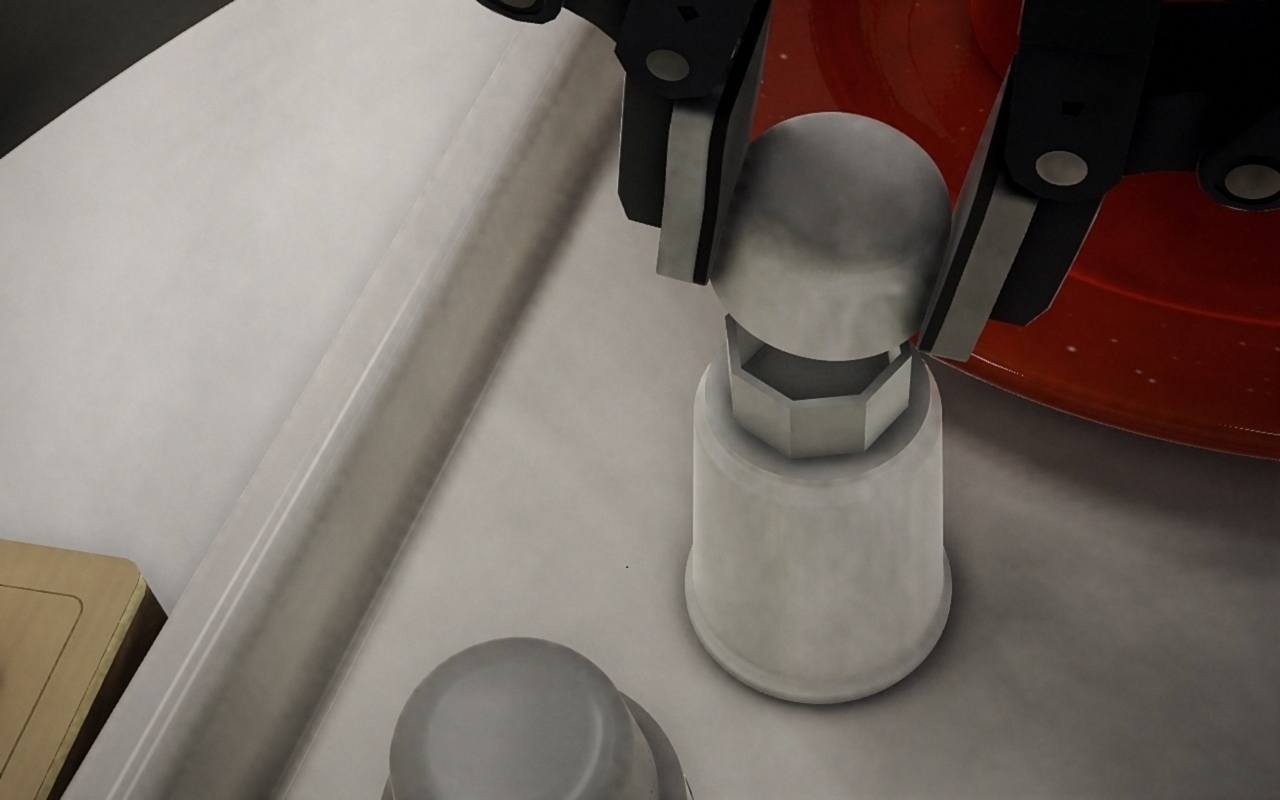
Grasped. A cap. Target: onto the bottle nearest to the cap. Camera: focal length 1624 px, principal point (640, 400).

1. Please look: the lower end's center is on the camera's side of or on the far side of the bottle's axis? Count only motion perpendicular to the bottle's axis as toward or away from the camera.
far side
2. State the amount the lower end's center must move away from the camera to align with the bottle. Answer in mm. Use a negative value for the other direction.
-5.0
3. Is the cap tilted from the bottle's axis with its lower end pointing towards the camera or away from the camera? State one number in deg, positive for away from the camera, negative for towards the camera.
6
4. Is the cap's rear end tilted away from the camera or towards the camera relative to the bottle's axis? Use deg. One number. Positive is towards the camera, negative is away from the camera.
6
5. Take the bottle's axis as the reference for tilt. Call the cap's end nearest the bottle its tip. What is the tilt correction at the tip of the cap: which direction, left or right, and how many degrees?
Right, 9°
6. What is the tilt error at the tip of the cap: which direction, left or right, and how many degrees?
Left, 9°
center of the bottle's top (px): (816, 335)
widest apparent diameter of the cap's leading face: 239 px
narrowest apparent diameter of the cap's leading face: 189 px
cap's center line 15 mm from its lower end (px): (843, 190)
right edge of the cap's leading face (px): (942, 270)
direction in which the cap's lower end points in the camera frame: [-0.06, 0.52, 0.85]
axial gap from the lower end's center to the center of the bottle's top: 9.8 mm
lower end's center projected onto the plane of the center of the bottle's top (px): (824, 308)
